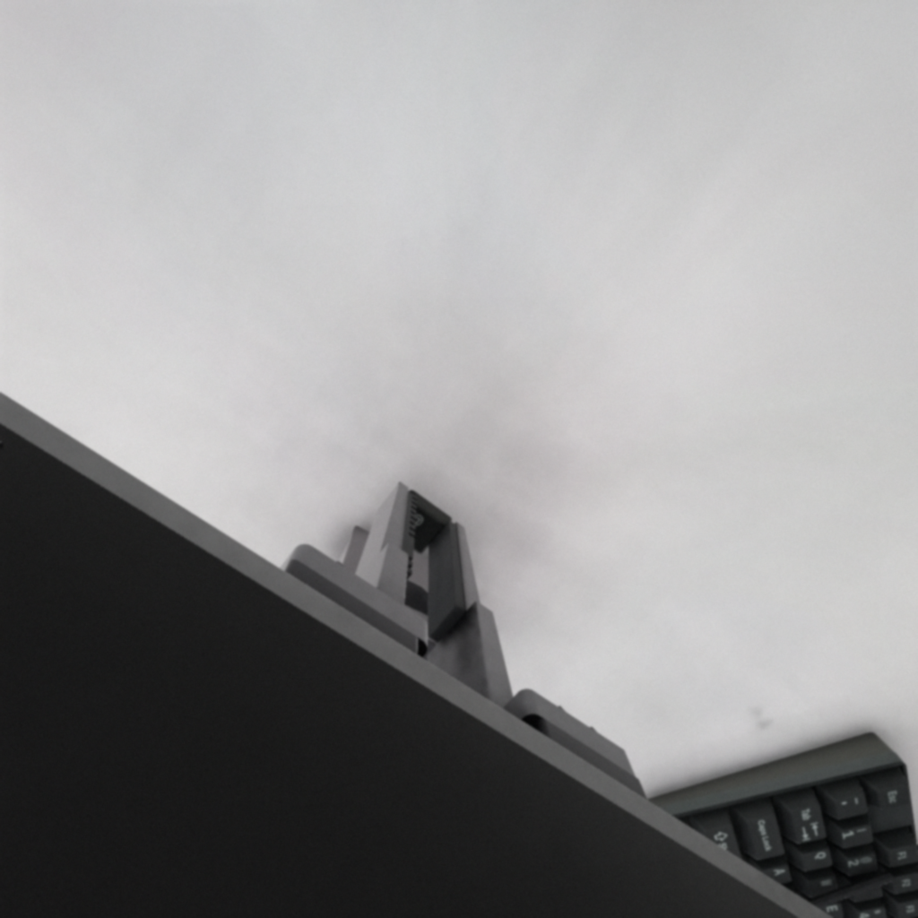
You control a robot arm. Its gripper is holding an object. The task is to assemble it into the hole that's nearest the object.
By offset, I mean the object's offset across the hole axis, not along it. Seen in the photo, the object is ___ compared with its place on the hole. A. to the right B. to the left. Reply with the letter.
B
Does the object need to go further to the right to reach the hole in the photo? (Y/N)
Y
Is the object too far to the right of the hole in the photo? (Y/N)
N
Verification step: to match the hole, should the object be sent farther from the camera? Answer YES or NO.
YES
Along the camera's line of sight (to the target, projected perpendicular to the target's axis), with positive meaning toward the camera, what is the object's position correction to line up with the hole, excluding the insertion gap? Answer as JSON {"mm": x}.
{"mm": -7.3}
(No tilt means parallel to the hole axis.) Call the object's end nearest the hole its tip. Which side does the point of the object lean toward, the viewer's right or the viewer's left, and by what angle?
The viewer's left, 10°
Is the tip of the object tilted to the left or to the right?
The tip is tilted to the left.
